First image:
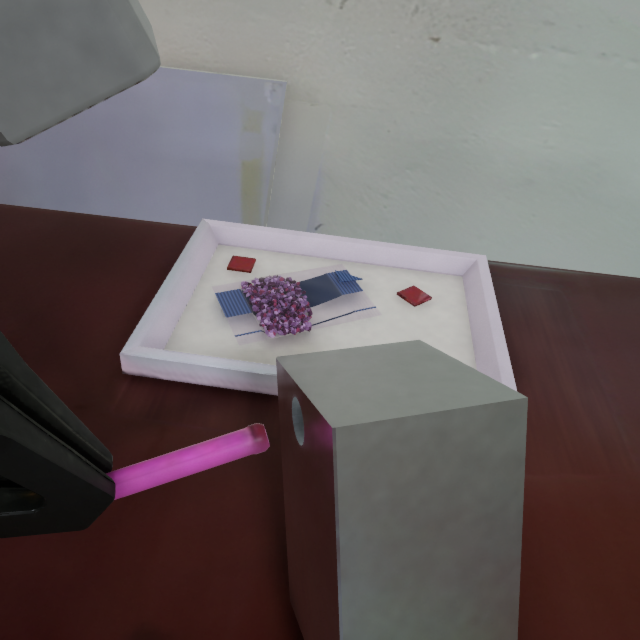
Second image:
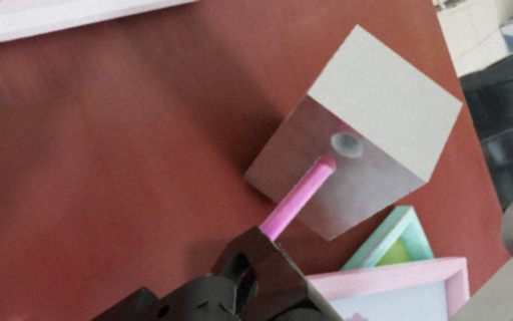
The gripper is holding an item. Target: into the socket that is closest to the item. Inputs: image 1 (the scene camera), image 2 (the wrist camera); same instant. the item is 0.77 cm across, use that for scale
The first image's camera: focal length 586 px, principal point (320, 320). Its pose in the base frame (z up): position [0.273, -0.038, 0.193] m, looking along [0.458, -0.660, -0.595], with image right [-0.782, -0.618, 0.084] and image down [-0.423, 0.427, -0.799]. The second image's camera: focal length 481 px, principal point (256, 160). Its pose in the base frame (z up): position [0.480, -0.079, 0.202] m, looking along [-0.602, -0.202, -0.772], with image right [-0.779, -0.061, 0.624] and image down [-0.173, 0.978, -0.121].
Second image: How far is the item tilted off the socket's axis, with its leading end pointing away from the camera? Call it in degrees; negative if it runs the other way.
-11.9

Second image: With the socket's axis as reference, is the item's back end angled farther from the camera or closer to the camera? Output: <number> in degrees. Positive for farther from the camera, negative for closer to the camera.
11.9

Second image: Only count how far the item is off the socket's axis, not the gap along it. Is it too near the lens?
No

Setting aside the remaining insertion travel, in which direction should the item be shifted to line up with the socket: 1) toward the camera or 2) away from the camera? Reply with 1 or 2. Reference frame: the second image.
1

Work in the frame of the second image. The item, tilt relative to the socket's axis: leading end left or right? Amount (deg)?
Right, 8.3°

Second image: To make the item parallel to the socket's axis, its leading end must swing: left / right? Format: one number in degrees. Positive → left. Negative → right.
8.3
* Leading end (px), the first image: (266, 435)
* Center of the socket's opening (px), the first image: (297, 420)
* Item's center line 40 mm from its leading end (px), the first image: (119, 483)
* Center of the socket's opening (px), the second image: (346, 145)
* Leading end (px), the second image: (329, 160)
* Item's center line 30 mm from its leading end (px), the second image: (281, 216)
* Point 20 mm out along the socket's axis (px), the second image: (324, 181)
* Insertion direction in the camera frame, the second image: [0.50, -0.69, 0.52]
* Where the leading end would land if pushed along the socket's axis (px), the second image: (338, 146)
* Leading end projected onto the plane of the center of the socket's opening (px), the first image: (296, 430)

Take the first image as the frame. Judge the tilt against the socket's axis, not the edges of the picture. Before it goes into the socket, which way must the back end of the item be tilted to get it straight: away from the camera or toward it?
The back end must be tilted 11.0° toward the camera.

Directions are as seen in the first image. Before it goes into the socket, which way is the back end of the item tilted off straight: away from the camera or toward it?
The back end is tilted 11.0° away from the camera.

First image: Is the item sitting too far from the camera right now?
Yes

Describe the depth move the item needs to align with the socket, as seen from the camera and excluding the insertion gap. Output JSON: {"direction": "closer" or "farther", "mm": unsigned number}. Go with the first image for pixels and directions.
{"direction": "closer", "mm": 3}
